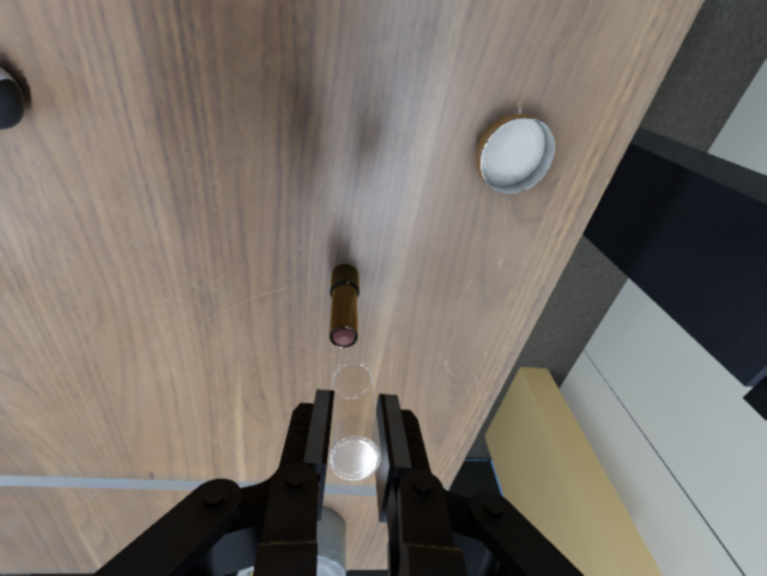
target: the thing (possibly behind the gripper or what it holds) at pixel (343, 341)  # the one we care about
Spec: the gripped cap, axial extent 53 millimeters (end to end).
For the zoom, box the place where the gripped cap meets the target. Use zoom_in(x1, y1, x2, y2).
zoom_in(290, 320, 440, 470)
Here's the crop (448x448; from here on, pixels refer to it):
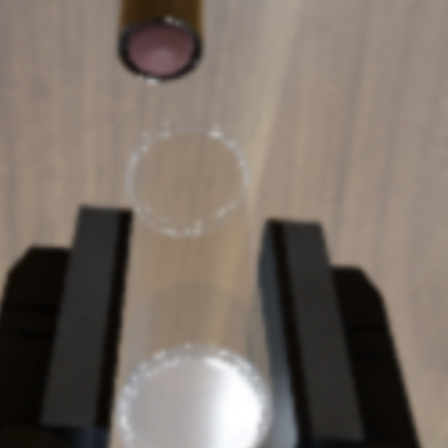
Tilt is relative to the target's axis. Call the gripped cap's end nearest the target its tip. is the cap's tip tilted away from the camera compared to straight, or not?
yes
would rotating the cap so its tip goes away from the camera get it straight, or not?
no
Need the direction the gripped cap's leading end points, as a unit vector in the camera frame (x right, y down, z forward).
[-0.09, -0.28, 0.96]
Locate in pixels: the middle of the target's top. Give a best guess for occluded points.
(160, 63)
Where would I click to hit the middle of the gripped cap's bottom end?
(187, 171)
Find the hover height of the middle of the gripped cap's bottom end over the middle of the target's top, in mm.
26.8
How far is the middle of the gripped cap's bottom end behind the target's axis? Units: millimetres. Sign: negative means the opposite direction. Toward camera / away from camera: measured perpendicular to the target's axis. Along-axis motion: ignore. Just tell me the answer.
-2.8
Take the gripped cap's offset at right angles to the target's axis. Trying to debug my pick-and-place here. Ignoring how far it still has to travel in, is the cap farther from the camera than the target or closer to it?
Closer
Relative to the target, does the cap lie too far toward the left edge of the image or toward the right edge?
It lies too far toward the right edge.
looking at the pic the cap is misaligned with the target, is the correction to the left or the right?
to the left
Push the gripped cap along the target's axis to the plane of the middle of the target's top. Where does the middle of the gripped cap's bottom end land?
(186, 51)
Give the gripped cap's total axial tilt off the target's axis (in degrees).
19
